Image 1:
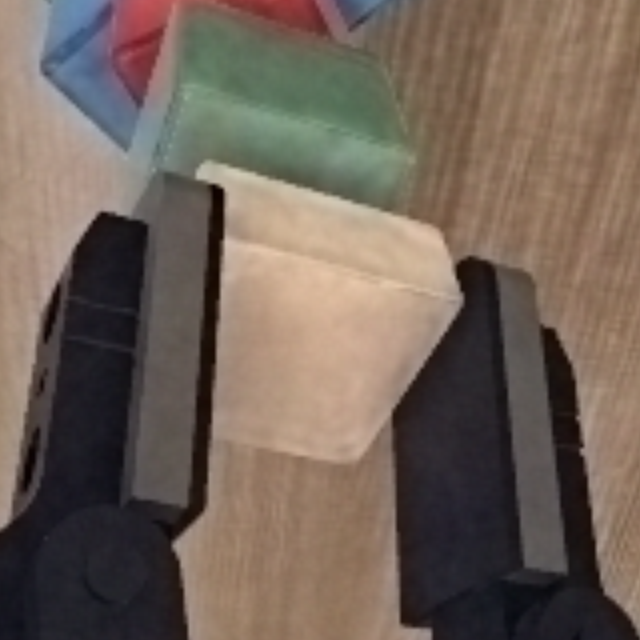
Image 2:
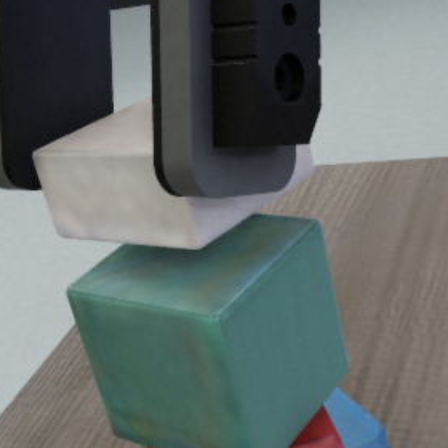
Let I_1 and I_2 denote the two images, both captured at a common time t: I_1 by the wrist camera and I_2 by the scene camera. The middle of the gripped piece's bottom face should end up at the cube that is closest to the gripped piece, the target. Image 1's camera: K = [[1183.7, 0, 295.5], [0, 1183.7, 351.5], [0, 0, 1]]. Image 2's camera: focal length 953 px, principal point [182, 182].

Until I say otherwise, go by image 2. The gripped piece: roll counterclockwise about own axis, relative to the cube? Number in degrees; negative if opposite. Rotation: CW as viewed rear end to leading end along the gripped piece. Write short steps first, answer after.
Across its leading end, its midline runs from [124, 245] to [241, 172]
Matched to the cube, that would run from [128, 245] to [237, 172]
So it's rolled about 3° clockwise
So: -3
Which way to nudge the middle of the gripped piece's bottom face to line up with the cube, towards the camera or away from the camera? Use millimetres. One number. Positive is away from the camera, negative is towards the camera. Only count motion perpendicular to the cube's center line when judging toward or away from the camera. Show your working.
Image 2: leading end at [186, 206], cube at [192, 251]
Image 1: leading end at [276, 282], cube at [262, 222]
Let g be the gap along the axis, d the offset away from image 2's camera, and s the offset to the right in image 2
s ≈ 0.9 mm
In image 2 it looks 7.0 mm out along the axis: 0.9 g + 0.44 d = 7.0
In image 1 it looks 7.4 mm out along the axis: 0.54 g + 0.8 d + 0.27 s = 7.4
Solving: g = 5.1 mm, d = 5.5 mm
So: -5.5
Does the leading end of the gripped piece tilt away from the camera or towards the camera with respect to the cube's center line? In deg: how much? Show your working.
Leading end at [186, 206]
10 mm back along its center line: [170, 146]
If it were straight, that would be at [171, 148]
The difference has a component of 2.0 px away from the camera
At about 2.21 px/mm, that's 2.0 / 2.21 = 0.9 mm
Its rear end leans asin(0.9 / 10) = 5° that way, so its leading end points towards the camera
So: towards, 5 deg
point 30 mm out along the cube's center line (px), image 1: [278, 378]
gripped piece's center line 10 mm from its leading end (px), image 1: [285, 337]
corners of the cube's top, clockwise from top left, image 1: [177, 81], [423, 153], [334, 341], [111, 287]
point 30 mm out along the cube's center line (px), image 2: [144, 66]
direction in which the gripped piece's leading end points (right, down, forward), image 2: [0.25, 0.93, 0.29]
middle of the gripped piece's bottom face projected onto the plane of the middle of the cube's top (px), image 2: [193, 235]
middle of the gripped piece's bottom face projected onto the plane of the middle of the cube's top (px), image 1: [273, 259]
